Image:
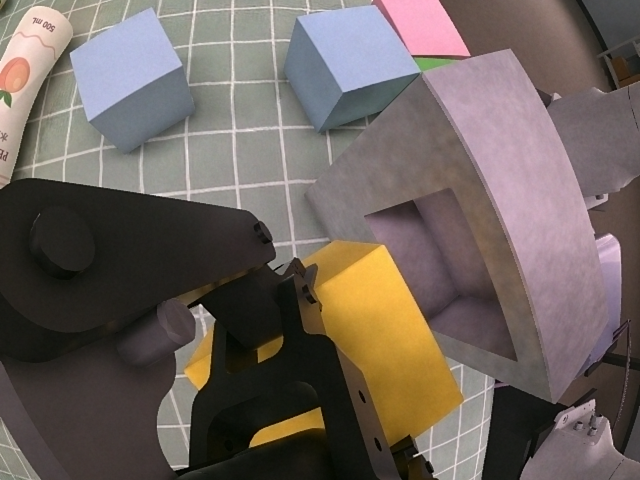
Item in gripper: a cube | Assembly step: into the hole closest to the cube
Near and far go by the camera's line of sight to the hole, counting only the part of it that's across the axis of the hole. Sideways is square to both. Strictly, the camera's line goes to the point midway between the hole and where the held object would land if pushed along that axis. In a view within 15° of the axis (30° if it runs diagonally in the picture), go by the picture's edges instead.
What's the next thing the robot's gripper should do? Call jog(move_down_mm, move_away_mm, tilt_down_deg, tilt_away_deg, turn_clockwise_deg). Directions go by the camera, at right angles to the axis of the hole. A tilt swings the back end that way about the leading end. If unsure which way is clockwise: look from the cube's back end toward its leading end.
jog(-0.6, -6.6, 1, -6, -1)
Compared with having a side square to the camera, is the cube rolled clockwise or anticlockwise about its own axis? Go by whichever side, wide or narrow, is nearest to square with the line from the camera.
clockwise
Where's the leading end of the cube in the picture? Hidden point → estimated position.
[394, 310]
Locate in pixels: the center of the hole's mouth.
[433, 278]
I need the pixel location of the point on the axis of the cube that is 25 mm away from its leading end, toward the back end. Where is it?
[345, 343]
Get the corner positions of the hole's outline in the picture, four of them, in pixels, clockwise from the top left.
[363, 215], [450, 186], [520, 362], [422, 327]
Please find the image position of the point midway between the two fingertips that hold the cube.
[340, 350]
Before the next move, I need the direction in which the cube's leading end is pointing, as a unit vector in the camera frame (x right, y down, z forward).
[0.84, -0.53, 0.12]
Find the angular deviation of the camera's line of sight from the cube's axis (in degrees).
79°
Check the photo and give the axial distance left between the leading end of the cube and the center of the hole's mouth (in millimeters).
21 mm
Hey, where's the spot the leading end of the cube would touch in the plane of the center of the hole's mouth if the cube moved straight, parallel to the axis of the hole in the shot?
[429, 283]
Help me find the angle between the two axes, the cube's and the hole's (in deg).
6°
